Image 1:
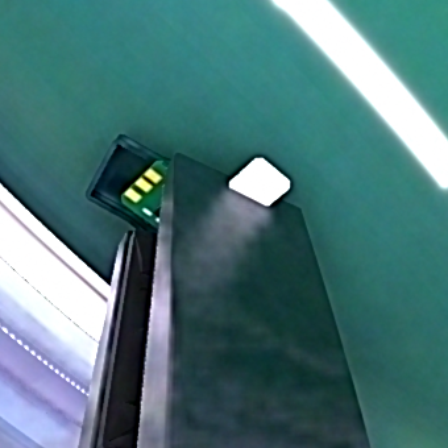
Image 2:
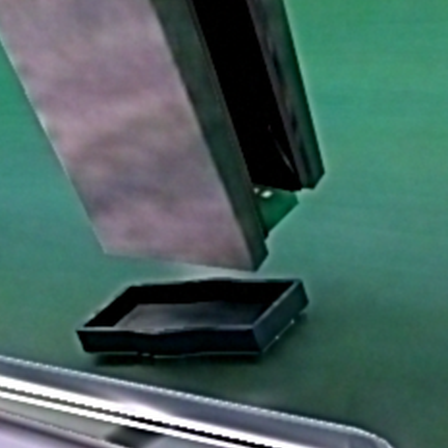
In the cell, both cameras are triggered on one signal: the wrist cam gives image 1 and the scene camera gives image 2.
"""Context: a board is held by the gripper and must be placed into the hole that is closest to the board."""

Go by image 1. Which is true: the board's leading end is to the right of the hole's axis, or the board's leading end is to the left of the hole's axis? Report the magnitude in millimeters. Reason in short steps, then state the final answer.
Leading end at x=201, y=224, hole at x=169, y=206
Gap along the axis ≈ 13.8 mm
Pushed straight in, it lands at x=204, y=197
Its miss has a component of 32.7 px to the right
Scale that way ≈ 4.93 px/mm
Offset = 32.7 / 4.93 = 6.6 mm
So: 6.6 mm right
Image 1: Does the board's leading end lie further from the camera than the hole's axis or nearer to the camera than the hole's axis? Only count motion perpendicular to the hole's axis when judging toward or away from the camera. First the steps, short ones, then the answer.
Image 1: leading end at x=201, y=224, hole at x=169, y=206
Image 2: leading end at x=206, y=205, hole at x=187, y=305
Let g be the gap along the axis, d the offset away from image 1's camera, and s the offset to the right in image 1
s ≈ 6.6 mm
In image 1 it looks 1.6 mm out along the axis: 0.39 g + 0.92 d - 0.07 s = 1.6
In image 2 it looks 13.0 mm out along the axis: 0.93 g - 0.35 d - 0.14 s = 13.0
Solving: g = 13.6 mm, d = -3.5 mm
So: nearer
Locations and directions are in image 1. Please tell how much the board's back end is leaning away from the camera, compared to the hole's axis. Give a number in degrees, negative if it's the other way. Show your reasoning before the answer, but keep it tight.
If it were straight, the board would be seen about 24° from end-on
It's seen about 38° from end-on
Its back end leans 38 - 24 = 14° further from the camera, so its leading end points nearer to the camera
So: 14
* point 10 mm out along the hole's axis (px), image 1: x=164, y=226
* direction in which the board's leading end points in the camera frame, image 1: [0.09, -0.45, 0.89]
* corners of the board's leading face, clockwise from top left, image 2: x=114, y=210, x=162, y=167, x=302, y=200, x=255, y=246
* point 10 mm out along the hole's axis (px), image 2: x=166, y=246
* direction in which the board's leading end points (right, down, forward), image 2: [0.21, 0.75, 0.63]
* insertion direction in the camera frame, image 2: [0.22, 0.88, 0.42]
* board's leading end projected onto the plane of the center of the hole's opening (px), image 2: x=235, y=287
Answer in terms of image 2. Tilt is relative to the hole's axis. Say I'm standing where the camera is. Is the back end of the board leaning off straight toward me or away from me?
Toward
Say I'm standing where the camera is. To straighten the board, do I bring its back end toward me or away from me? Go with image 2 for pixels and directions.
Away
